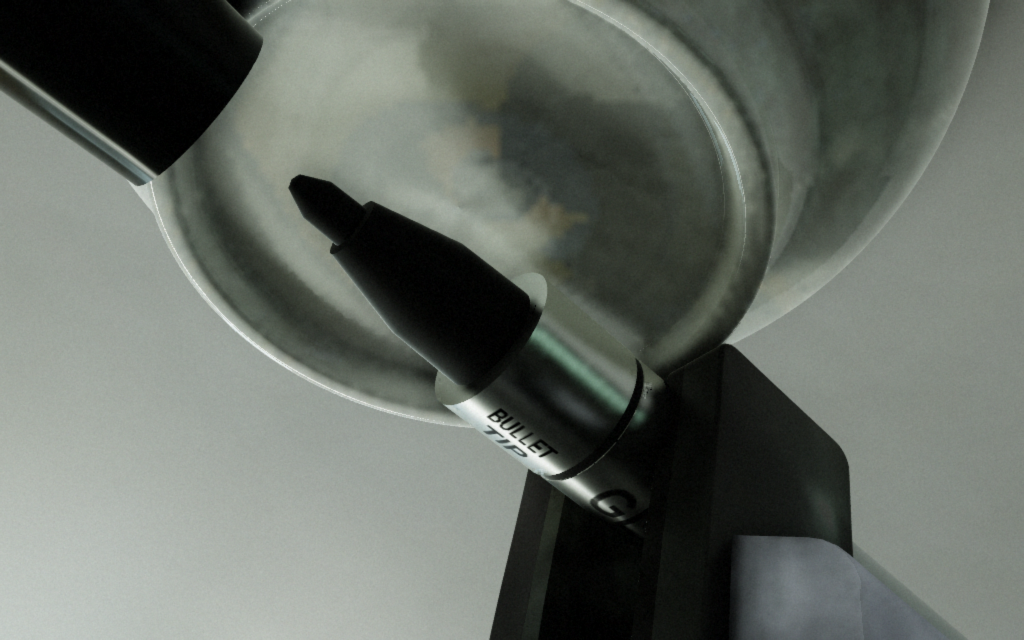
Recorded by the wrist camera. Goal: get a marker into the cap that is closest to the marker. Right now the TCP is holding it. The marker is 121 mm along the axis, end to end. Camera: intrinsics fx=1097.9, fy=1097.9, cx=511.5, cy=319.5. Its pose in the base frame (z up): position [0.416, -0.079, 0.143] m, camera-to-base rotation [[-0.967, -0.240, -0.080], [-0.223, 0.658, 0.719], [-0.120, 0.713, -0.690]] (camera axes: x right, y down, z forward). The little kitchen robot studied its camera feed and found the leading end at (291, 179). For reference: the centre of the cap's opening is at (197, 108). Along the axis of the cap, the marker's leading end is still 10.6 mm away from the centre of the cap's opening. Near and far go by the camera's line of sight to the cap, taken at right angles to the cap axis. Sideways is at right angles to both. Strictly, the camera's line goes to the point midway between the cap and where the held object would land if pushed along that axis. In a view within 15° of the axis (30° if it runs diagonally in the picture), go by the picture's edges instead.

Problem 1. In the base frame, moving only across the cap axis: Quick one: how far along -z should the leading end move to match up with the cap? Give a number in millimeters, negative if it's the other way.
-3.4
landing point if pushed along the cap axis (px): (193, 98)
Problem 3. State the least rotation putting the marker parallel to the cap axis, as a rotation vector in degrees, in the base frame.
[-3, -4, -5]
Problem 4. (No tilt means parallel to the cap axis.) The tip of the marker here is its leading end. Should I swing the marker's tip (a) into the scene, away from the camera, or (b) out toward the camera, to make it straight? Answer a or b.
b
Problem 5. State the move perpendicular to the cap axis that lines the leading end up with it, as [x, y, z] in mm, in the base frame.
[-1.3, -1.8, 3.4]
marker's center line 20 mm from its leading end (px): (460, 314)
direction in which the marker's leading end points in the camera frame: [-0.71, -0.58, -0.39]
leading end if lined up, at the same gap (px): (298, 192)
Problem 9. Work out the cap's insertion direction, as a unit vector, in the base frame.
[0.82, -0.58, 0.01]
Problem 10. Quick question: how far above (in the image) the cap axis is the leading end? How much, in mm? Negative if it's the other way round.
0.5
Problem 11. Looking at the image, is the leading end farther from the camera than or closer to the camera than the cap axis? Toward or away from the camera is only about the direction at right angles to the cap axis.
farther
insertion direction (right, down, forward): [-0.66, -0.57, -0.49]
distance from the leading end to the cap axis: 4.1 mm
